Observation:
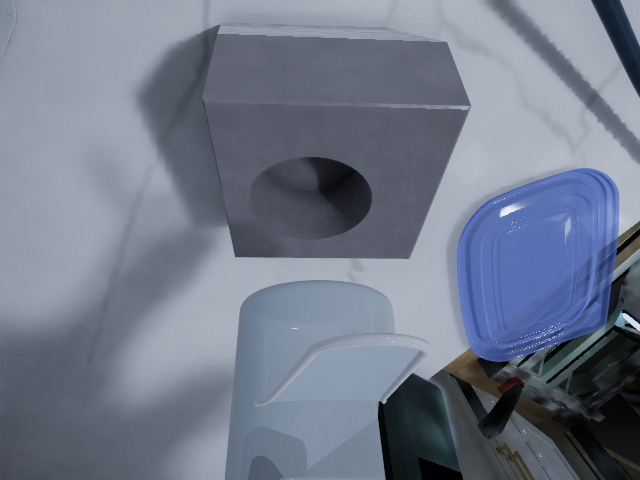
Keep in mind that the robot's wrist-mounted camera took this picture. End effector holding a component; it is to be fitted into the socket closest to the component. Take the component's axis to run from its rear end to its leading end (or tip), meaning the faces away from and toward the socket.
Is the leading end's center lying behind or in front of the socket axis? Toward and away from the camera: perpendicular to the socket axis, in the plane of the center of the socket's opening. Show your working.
Leading end at (316, 304), socket at (310, 203)
Gap along the axis ≈ 47.6 mm
Pushed straight in, it lands at (314, 188)
Its miss has a component of 14.5 px toward the viewer
Scale that way ≈ 1.78 px/mm
Offset = 14.5 / 1.78 = 8.1 mm
Answer: In front
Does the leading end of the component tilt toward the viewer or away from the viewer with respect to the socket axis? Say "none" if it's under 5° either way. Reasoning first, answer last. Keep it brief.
Leading end at (316, 304)
30 mm back along its center line: (317, 410)
If it were straight, that would be at (318, 407)
The difference has a component of 4.7 px away from the viewer
At about 0.98 px/mm, that's 4.7 / 0.98 = 4.8 mm
Its rear end leans asin(4.8 / 30) = 9° that way, so its leading end points toward the viewer
Answer: Toward
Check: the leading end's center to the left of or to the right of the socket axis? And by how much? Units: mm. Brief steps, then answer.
Leading end at (316, 304), socket at (310, 203)
Gap along the axis ≈ 47.6 mm
Pushed straight in, it lands at (314, 188)
Its miss has a component of 4.1 px to the right
Scale that way ≈ 2.64 px/mm
Offset = 4.1 / 2.64 = 1.6 mm
Answer: Right, 1.6 mm
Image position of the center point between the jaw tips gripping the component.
(336, 402)
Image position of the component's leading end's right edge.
(388, 303)
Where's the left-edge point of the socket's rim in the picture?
(248, 203)
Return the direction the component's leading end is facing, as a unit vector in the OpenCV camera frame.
[-0.02, -0.89, 0.45]
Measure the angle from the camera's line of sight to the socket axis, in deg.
49°
